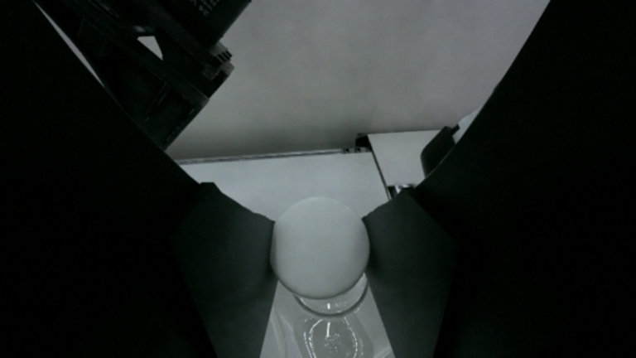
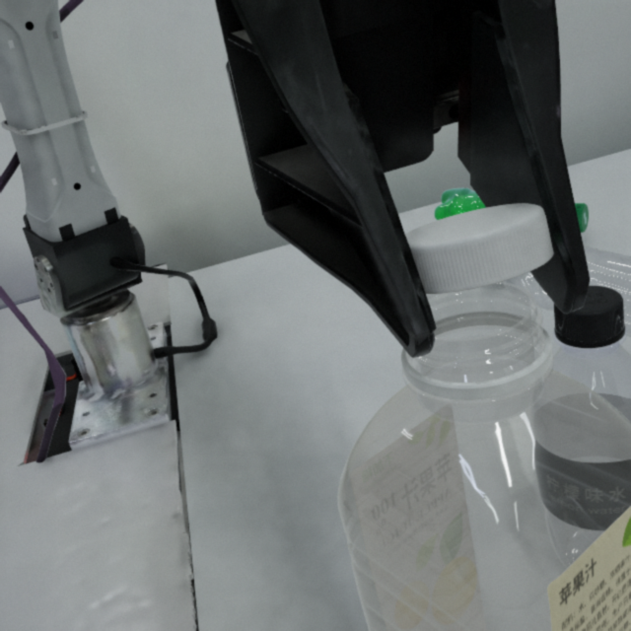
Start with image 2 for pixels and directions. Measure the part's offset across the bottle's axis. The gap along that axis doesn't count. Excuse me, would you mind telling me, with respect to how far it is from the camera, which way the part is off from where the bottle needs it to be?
Too far from the camera
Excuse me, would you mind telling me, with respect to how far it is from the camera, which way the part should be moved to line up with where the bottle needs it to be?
Nearer the camera
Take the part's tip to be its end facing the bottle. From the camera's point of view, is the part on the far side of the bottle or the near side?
The far side
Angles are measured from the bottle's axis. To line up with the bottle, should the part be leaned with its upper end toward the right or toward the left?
Its upper end should be leaned toward the right.
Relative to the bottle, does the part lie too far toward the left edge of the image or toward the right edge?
It lies too far toward the right edge.
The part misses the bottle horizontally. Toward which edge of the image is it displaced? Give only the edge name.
right
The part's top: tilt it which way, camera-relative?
Toward the camera.
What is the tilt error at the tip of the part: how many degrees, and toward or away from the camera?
11° toward the camera
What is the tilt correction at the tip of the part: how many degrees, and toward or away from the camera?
11° away from the camera
